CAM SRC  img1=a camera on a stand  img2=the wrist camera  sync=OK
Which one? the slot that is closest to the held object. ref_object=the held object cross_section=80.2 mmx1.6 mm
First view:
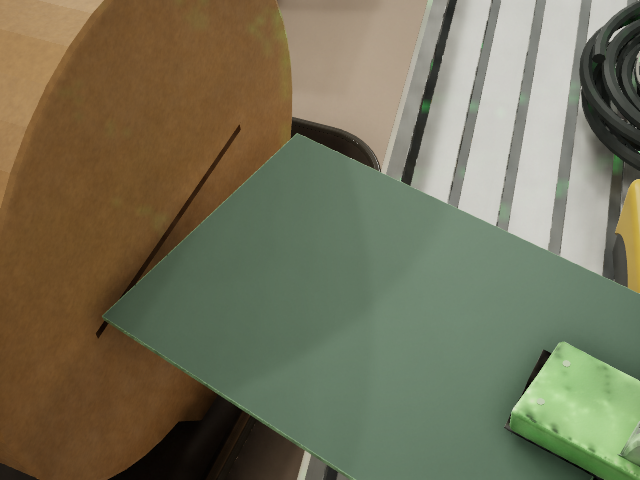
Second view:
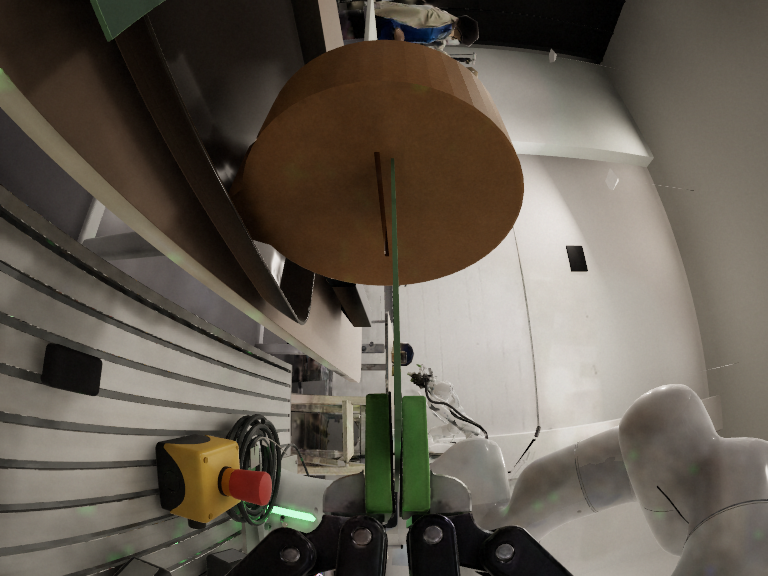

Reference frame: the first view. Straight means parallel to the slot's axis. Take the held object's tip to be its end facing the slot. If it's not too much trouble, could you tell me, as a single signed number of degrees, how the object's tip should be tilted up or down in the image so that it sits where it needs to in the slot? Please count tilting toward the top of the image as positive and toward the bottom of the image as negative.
-10°
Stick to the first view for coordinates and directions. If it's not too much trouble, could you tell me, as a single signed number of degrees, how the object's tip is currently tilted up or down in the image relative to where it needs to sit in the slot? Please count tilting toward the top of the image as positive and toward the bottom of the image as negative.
+10°
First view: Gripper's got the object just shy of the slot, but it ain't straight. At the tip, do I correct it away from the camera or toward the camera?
Toward
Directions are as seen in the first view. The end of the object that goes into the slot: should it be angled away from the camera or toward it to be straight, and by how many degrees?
Toward the camera, 8°
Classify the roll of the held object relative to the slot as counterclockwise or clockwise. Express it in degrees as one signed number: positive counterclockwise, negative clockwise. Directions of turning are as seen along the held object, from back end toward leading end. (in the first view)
-2
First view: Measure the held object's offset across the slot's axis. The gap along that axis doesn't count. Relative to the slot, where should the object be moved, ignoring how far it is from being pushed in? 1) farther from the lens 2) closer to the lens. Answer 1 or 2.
1
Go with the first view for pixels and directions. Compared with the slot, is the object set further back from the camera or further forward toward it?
Further forward
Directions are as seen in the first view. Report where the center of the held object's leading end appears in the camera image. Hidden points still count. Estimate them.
(206, 219)
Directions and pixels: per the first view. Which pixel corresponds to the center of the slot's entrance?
(174, 223)
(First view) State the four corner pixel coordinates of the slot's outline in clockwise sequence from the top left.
(239, 123), (240, 129), (98, 339), (95, 333)
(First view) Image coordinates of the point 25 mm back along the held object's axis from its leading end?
(277, 258)
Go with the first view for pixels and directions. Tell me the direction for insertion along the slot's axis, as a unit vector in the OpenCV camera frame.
[-0.91, -0.28, 0.32]
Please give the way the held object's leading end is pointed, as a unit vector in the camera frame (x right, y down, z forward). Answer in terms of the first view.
[-0.79, -0.42, 0.44]
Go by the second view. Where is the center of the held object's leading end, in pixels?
(393, 227)
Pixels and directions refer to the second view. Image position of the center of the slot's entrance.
(382, 212)
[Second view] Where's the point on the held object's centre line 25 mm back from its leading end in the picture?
(394, 259)
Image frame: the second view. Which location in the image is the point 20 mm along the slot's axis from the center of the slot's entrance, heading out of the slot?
(382, 240)
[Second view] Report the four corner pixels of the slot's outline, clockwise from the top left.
(373, 152), (379, 151), (389, 256), (385, 256)
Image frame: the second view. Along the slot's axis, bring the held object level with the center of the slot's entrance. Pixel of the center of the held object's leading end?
(393, 212)
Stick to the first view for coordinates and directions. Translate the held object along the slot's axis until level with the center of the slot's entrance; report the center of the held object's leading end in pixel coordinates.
(170, 208)
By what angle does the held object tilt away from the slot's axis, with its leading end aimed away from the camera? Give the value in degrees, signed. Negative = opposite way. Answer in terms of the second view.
13
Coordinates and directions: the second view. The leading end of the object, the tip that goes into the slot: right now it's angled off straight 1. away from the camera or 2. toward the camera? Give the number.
1
